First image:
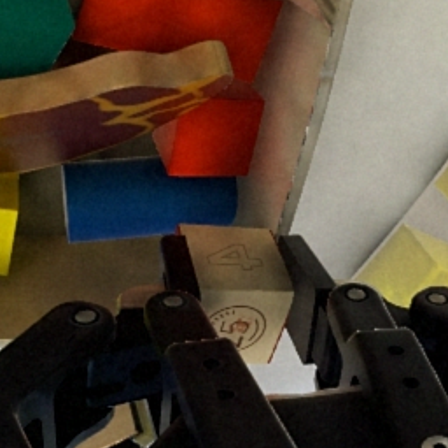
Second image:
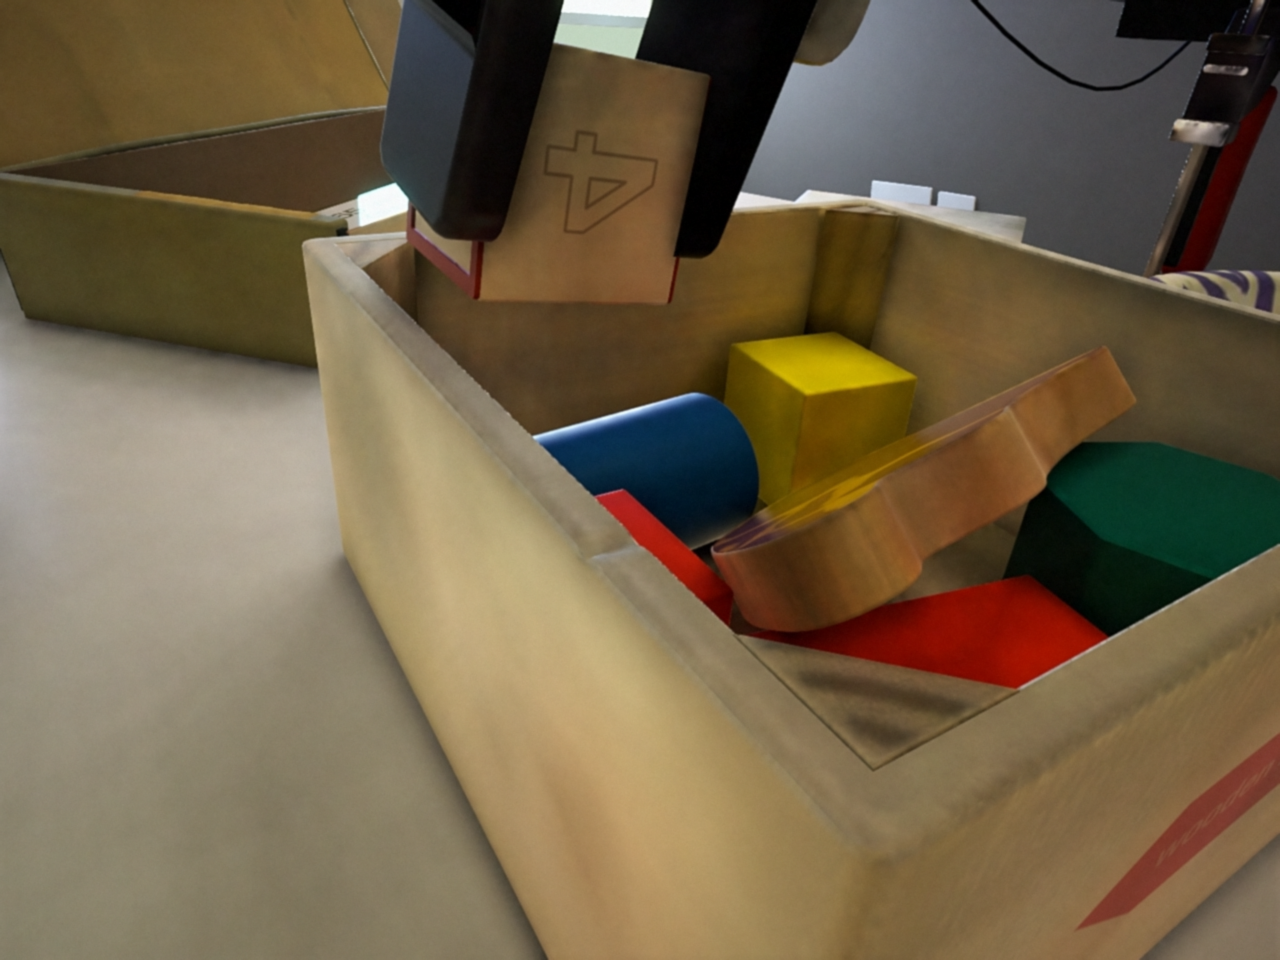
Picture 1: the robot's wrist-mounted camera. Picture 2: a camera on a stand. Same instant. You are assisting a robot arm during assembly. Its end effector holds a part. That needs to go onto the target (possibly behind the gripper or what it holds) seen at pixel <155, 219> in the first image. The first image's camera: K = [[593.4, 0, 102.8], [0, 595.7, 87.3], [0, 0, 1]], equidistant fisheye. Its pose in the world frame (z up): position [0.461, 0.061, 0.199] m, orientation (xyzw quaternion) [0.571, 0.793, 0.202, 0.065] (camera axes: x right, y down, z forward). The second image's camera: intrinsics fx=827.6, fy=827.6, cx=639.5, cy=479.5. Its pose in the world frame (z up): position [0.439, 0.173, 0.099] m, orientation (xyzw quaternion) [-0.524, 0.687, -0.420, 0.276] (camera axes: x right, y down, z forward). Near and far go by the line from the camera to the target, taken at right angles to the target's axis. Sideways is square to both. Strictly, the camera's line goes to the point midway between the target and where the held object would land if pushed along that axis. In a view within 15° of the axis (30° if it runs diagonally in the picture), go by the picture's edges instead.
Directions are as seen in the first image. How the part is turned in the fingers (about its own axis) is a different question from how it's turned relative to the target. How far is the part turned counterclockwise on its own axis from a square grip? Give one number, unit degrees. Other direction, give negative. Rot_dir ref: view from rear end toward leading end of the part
-7
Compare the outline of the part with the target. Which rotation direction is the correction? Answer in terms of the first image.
Counterclockwise
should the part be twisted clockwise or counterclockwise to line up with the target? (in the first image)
counterclockwise
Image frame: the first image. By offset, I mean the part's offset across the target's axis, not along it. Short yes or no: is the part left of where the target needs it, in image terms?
No
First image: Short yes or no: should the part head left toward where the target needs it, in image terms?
Yes
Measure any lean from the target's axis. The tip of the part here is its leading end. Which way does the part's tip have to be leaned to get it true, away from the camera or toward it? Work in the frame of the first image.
Toward
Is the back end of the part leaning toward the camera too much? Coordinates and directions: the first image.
Yes
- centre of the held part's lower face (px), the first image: (214, 263)
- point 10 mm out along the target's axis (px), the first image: (161, 236)
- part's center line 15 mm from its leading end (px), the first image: (222, 295)
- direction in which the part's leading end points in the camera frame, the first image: [0.00, -0.36, 0.93]
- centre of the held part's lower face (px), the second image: (535, 272)
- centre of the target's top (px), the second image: (586, 433)
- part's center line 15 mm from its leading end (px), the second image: (549, 163)
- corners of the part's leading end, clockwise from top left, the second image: (403, 240), (580, 250), (673, 306), (474, 302)
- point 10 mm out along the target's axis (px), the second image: (588, 380)
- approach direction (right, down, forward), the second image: [-0.06, 0.87, 0.49]
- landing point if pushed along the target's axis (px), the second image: (535, 459)
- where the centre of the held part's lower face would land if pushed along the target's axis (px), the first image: (190, 207)
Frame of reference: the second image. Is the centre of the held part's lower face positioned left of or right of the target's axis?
left
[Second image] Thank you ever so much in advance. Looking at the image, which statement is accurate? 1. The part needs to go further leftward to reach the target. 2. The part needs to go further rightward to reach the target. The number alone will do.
2
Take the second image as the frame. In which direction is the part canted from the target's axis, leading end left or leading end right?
left
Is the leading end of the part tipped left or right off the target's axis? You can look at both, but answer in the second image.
left
